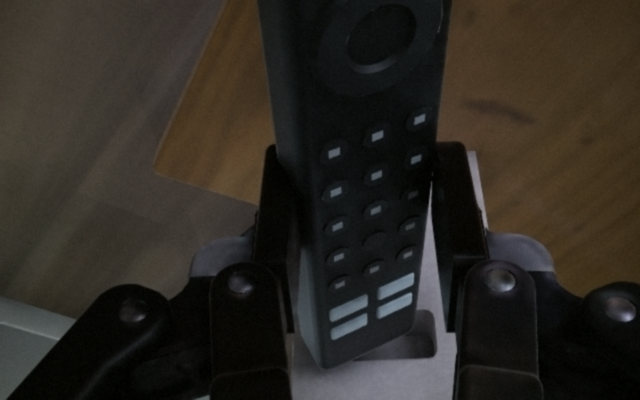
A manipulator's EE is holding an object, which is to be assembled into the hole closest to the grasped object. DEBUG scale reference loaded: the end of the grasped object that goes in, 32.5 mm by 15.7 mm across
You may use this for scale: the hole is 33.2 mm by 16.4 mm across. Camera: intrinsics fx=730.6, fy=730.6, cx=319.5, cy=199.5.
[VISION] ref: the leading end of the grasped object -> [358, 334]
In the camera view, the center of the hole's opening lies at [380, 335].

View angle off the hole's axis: 28°
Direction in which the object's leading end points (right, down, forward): [0.04, 0.62, 0.78]
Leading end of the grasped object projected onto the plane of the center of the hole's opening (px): [358, 336]
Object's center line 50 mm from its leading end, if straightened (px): [345, 237]
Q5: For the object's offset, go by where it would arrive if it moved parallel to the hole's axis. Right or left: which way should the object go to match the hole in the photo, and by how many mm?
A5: Right, 6.6 mm
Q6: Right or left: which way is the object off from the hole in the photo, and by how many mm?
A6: Left, 6.6 mm
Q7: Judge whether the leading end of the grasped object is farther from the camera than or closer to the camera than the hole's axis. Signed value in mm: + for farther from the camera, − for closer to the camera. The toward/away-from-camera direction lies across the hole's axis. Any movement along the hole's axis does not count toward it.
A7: 0.4
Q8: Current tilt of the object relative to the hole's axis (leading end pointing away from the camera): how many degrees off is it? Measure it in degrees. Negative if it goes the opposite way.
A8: 1
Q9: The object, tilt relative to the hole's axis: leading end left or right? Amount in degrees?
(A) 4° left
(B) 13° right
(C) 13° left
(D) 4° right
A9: A
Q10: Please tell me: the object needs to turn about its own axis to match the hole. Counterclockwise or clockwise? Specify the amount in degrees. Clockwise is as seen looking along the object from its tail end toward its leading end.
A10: Clockwise, 27°
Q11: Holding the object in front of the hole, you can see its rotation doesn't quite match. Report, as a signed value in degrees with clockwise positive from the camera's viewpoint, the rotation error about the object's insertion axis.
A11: -27 degrees
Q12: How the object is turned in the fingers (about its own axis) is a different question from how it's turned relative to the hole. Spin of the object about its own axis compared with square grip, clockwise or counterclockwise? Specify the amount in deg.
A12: Counterclockwise, 28°
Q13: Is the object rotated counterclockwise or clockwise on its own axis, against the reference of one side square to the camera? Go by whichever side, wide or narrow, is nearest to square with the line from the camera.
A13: Counterclockwise
